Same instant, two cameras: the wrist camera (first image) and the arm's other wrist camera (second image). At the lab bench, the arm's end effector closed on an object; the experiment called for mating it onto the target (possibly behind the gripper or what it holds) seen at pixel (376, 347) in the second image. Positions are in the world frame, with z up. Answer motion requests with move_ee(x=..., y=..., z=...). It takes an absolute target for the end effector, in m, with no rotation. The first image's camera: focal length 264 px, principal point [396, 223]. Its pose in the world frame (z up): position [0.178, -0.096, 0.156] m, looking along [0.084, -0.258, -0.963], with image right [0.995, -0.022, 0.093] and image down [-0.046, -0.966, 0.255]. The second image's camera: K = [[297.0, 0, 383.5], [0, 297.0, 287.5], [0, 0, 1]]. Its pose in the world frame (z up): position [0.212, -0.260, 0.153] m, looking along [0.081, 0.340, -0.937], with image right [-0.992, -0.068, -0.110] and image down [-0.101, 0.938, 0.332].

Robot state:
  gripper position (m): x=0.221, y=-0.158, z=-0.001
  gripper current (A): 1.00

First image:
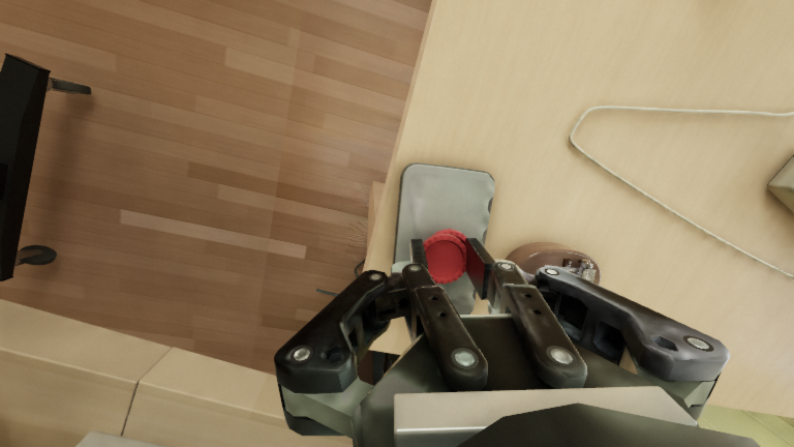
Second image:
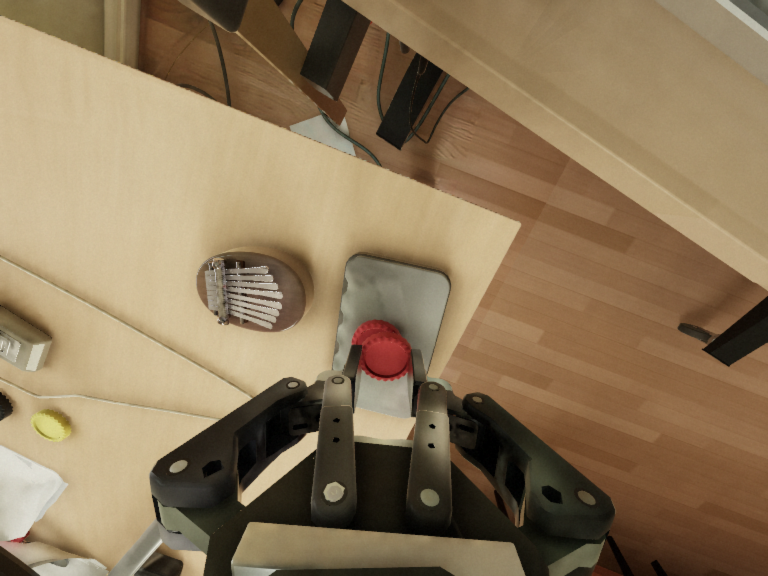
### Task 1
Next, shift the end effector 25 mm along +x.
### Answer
move_ee(x=0.246, y=-0.158, z=-0.001)
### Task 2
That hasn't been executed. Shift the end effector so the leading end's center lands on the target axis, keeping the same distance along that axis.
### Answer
move_ee(x=0.228, y=-0.158, z=-0.001)
